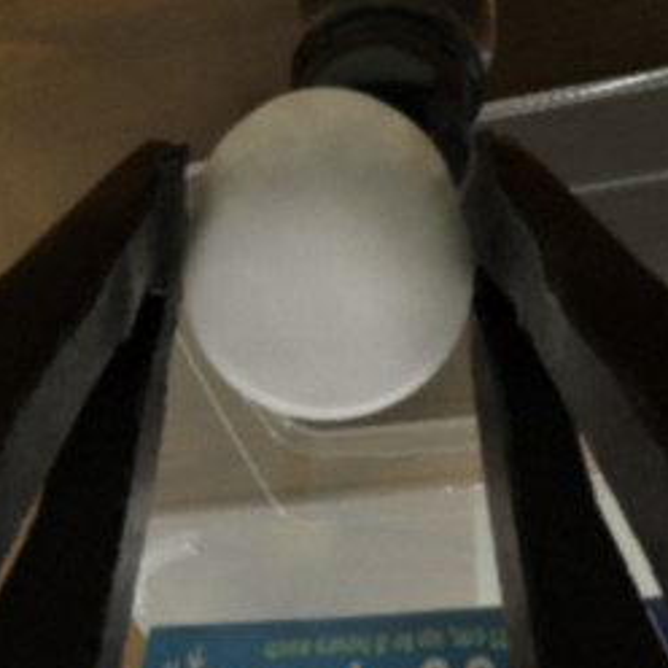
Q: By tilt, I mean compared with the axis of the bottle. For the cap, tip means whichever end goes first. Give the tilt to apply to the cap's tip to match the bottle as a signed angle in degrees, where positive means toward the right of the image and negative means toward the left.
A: +5.7°

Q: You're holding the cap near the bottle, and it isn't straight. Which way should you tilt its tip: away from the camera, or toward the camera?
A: toward

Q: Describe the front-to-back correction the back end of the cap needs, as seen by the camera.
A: Leaning away from the camera

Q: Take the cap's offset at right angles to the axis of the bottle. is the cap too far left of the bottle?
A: yes

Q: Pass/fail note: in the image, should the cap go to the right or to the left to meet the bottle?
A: To the right

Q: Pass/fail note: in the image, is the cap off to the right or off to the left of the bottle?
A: Off to the left
